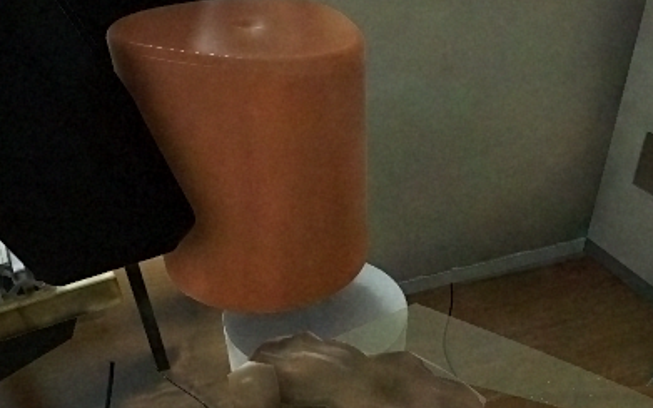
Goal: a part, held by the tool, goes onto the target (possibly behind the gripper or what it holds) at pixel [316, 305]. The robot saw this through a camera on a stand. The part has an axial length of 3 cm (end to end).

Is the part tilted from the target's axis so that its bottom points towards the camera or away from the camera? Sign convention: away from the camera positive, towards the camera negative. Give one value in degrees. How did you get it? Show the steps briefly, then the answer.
If it were straight, the part would be seen about 56° from end-on
It's seen about 55° from end-on
Its top leans 56 - 55 = 1° towards the camera, so its bottom points away from the camera
Answer: 1
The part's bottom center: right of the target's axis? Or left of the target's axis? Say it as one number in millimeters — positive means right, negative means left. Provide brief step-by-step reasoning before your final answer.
Bottom at x=269, y=248, target at x=316, y=305
Gap along the axis ≈ 8.4 mm
Pushed straight on, it lands at x=274, y=295
Its miss has a component of 41.6 px left
Scale that way ≈ 6.84 px/mm
Offset = 41.6 / 6.84 = 6.1 mm
Answer: -6.1
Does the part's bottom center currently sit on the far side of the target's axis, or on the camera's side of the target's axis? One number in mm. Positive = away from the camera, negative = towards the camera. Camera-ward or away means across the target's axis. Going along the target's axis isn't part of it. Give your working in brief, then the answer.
Bottom at x=269, y=248, target at x=316, y=305
Gap along the axis ≈ 8.4 mm
Pushed straight on, it lands at x=274, y=295
Its miss has a component of 14.0 px away from the camera
Scale that way ≈ 4.3 px/mm
Offset = 14.0 / 4.3 = 3.3 mm
Answer: 3.3
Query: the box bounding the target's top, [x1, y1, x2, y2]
[223, 253, 407, 372]
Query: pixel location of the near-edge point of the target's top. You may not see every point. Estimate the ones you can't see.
x=324, y=373
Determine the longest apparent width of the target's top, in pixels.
185 px
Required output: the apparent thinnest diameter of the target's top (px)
119 px
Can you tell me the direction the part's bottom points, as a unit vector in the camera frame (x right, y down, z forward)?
[-0.06, 0.79, 0.62]
